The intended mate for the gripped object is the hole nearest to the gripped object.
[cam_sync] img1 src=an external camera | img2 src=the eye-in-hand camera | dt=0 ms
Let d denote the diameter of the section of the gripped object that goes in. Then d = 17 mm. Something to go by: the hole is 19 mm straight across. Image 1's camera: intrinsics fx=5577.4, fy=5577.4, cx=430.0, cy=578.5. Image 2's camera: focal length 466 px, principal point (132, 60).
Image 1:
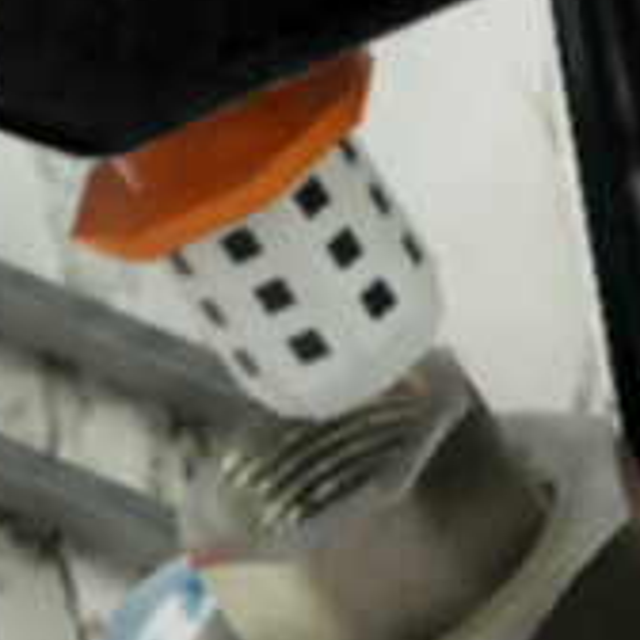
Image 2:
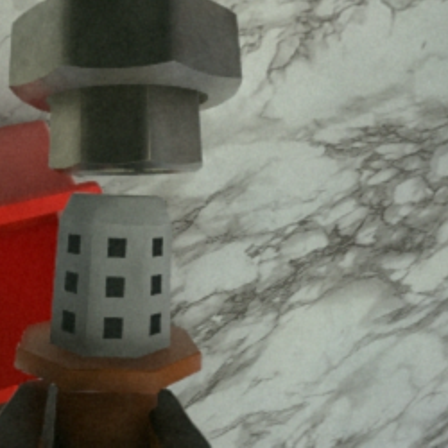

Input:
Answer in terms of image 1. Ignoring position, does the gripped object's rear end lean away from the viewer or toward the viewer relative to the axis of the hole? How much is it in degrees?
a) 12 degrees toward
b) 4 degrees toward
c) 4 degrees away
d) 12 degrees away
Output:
c
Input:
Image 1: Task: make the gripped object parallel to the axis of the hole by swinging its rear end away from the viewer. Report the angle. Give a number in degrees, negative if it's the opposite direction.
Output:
-4
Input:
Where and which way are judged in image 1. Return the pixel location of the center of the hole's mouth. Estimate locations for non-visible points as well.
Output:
(315, 448)
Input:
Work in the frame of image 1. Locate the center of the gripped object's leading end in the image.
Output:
(365, 363)
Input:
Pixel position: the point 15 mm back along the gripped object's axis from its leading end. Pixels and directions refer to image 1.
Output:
(267, 215)
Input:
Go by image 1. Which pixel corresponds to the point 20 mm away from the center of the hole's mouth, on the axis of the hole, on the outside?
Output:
(185, 258)
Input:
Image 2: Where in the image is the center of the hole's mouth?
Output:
(128, 172)
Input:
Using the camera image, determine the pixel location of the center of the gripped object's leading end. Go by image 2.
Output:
(116, 194)
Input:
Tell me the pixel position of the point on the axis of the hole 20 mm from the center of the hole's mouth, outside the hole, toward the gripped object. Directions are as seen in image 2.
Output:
(130, 297)
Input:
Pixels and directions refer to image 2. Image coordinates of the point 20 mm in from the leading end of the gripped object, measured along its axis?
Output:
(109, 334)
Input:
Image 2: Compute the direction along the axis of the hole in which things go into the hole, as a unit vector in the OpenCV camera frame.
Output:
[-0.02, -0.96, 0.28]
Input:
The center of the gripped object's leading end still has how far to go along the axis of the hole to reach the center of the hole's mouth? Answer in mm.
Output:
3.7 mm
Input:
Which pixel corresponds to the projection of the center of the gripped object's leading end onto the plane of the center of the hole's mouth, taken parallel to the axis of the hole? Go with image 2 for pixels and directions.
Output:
(116, 170)
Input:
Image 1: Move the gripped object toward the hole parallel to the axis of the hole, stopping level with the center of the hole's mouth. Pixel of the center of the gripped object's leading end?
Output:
(388, 398)
